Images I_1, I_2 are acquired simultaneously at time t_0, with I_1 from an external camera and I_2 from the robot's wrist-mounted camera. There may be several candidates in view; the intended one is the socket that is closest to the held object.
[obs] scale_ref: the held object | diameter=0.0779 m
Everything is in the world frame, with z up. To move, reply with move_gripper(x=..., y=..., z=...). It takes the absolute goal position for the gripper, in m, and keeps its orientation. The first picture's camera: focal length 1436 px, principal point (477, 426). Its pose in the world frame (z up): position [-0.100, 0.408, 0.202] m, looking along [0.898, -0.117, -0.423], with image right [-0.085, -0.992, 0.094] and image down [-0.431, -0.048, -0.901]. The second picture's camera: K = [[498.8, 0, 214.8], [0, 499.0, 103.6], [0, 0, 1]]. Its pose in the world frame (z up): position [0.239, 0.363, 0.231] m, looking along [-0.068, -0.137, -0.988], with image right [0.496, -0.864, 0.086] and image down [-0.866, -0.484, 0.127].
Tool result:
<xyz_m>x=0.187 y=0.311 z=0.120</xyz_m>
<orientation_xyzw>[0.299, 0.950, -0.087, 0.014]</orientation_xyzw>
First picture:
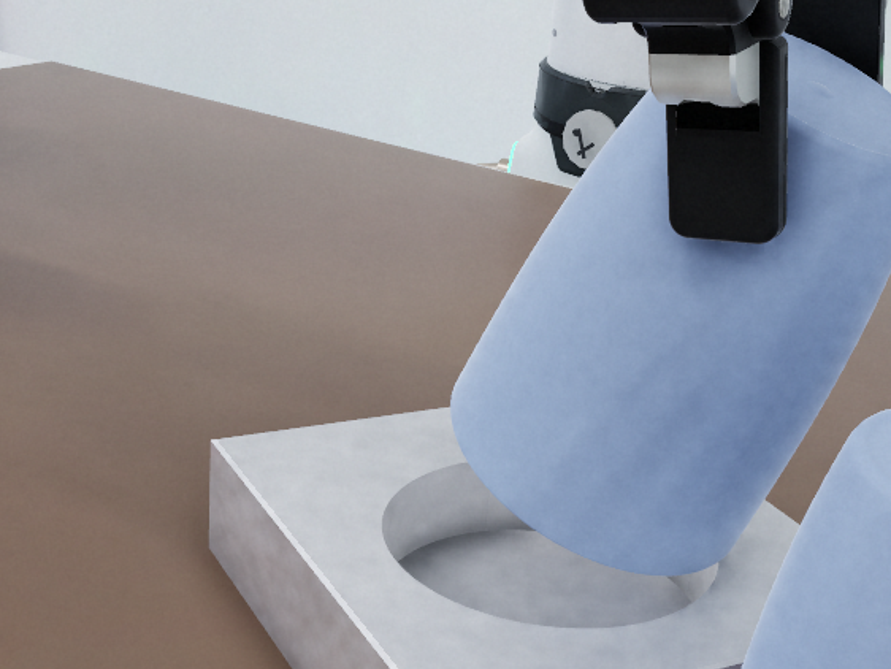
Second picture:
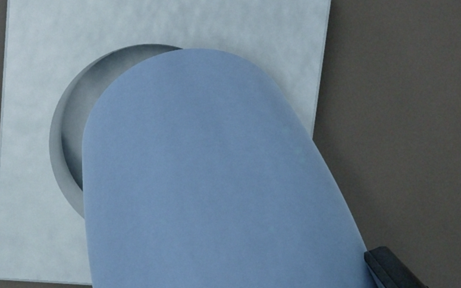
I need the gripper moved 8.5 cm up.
move_gripper(x=0.187, y=0.311, z=0.205)
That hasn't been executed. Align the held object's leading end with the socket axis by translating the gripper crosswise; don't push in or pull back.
move_gripper(x=0.177, y=0.322, z=0.120)
